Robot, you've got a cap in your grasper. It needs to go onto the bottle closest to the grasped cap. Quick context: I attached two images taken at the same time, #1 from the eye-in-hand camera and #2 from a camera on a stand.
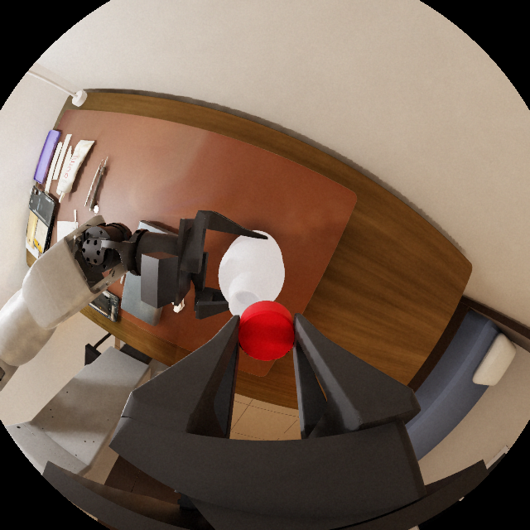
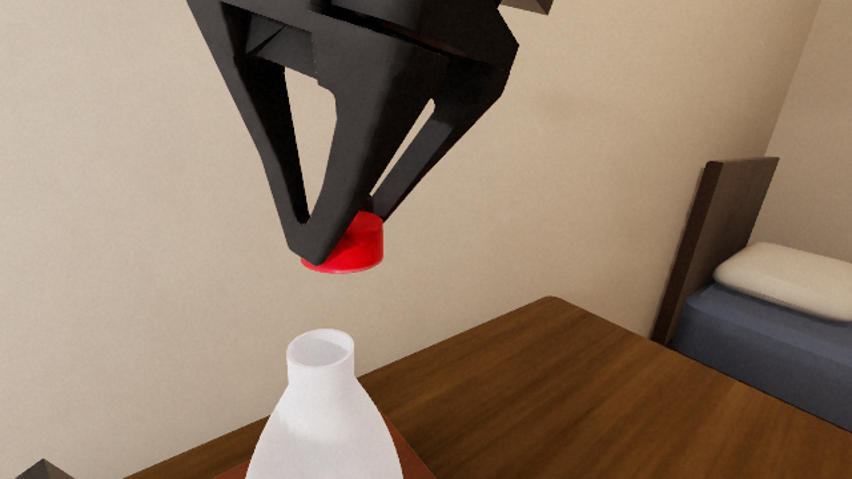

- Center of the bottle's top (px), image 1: (245,305)
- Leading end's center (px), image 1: (266,325)
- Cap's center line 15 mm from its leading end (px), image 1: (266,337)
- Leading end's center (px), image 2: (343,257)
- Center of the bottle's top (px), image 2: (321,346)
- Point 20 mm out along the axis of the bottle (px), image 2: (319,300)
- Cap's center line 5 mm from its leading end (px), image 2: (342,245)
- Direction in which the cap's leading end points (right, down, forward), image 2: [-0.04, 0.95, 0.32]
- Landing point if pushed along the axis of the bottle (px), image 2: (344,328)
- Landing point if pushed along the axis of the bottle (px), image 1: (265,304)
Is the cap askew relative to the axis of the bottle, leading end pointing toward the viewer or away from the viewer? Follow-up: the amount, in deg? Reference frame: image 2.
Toward, 1 degree
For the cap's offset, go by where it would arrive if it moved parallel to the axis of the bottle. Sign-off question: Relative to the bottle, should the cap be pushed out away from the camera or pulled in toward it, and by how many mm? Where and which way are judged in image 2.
In toward the camera, 11.3 mm
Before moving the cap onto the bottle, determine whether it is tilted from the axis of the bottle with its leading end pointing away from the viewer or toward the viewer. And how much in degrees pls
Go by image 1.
Away, 1 degree
